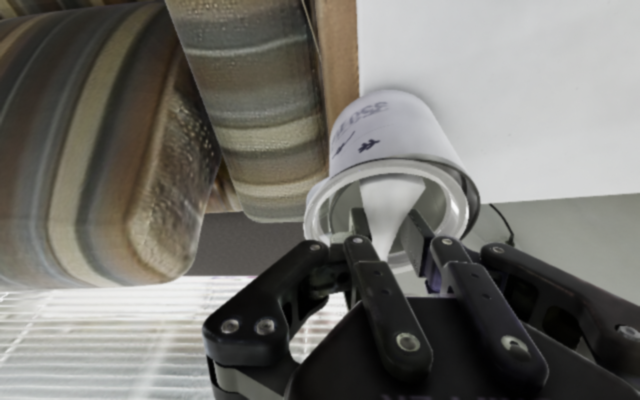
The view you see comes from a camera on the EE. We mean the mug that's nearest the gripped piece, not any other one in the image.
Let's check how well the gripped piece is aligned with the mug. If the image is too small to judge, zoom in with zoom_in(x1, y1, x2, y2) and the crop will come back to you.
zoom_in(260, 10, 610, 360)
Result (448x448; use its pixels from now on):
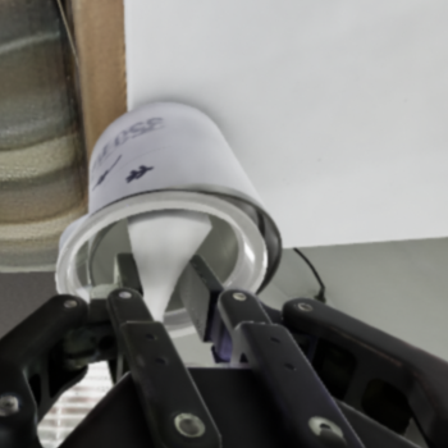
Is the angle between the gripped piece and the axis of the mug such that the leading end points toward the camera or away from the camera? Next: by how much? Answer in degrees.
1° toward
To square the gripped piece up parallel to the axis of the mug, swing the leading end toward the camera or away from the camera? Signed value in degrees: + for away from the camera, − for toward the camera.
1
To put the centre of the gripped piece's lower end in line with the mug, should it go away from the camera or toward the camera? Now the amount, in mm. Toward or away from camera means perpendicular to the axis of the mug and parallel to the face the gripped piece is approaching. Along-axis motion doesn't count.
9 mm away
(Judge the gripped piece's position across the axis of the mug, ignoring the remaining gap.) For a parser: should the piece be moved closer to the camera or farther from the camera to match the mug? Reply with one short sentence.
It should be moved farther from the camera.
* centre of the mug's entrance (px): [182, 270]
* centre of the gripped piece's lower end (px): [155, 264]
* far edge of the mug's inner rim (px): [191, 323]
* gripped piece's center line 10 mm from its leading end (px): [158, 280]
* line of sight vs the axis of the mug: 47°
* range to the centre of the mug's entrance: 18.3 cm
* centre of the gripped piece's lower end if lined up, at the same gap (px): [182, 273]
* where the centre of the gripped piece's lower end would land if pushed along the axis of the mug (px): [154, 261]
